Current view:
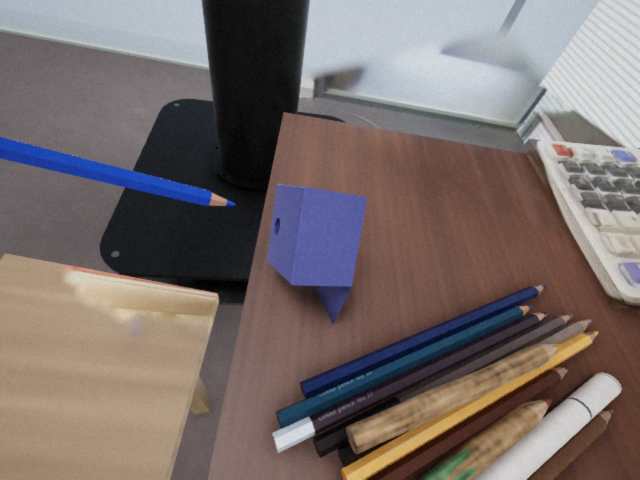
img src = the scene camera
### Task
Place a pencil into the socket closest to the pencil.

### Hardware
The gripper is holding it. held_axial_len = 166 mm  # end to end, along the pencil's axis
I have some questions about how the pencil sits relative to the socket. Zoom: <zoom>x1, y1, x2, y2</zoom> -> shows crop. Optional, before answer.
<zoom>160, 150, 300, 290</zoom>
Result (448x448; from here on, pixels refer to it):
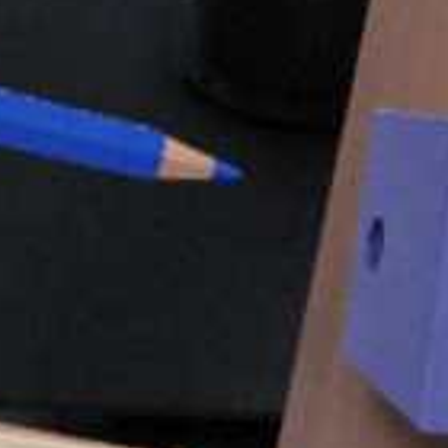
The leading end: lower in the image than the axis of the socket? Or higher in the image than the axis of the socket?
Higher
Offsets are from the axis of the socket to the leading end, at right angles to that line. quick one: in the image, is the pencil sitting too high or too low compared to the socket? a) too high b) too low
a
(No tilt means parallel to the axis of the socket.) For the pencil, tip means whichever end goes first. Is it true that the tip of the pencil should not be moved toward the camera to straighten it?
No
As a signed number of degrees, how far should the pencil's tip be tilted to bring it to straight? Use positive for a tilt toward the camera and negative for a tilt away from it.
+6°
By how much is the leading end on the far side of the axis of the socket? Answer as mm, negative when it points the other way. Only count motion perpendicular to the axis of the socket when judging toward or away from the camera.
+6.7
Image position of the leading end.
[239, 175]
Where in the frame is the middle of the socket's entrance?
[375, 243]
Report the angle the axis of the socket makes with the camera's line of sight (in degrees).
73 degrees
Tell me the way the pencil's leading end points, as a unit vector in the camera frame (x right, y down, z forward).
[0.84, 0.18, 0.52]
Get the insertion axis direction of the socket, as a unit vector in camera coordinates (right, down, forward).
[0.90, 0.08, 0.43]
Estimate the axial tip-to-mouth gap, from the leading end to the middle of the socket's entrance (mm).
18.3 mm
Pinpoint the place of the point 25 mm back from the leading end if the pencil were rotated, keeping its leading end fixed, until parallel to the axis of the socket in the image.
[41, 150]
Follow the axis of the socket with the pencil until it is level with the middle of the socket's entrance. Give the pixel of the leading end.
[366, 191]
